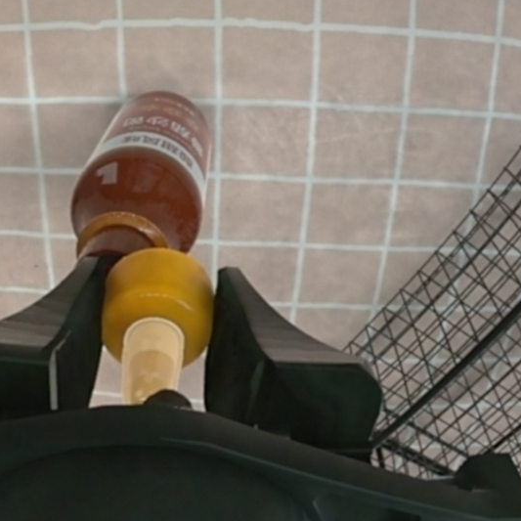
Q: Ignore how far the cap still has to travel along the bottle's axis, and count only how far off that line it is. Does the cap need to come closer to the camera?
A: No.
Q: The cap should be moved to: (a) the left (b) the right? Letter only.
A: a
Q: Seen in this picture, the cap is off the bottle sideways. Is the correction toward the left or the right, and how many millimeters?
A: Toward the left, 14.5 mm
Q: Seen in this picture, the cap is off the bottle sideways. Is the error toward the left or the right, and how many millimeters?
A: Toward the right, 14.5 mm
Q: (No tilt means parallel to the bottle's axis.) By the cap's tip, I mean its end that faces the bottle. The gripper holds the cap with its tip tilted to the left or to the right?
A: The tip is tilted to the left.
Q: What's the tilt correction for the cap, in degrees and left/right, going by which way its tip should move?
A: 5° right
